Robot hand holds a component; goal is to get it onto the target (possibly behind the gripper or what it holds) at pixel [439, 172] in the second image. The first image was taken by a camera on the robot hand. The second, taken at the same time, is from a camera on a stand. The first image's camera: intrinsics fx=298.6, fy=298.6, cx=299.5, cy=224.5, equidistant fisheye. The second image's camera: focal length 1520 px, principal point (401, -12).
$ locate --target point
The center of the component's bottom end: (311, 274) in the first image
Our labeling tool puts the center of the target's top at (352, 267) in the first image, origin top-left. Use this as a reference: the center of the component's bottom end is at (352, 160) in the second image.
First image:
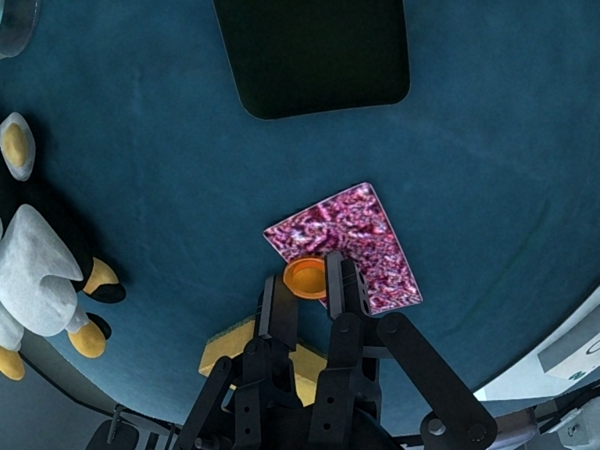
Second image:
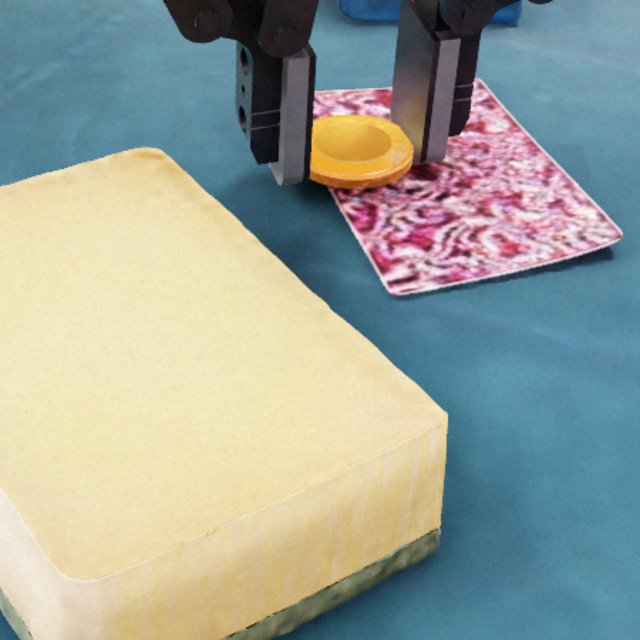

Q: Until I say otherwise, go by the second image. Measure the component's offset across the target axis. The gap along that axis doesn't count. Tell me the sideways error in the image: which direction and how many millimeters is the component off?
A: Left, 21.5 mm

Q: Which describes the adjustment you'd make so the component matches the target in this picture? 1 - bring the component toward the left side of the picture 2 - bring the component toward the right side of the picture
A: 2
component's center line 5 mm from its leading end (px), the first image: (311, 281)
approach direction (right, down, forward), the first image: [0.09, -0.58, 0.81]
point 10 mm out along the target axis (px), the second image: (441, 137)
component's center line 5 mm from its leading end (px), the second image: (353, 142)
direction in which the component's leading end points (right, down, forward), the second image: [-0.04, 0.91, 0.41]
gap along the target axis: 2.9 mm
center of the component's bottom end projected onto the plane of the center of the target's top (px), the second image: (352, 170)
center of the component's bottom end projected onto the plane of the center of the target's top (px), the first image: (312, 270)
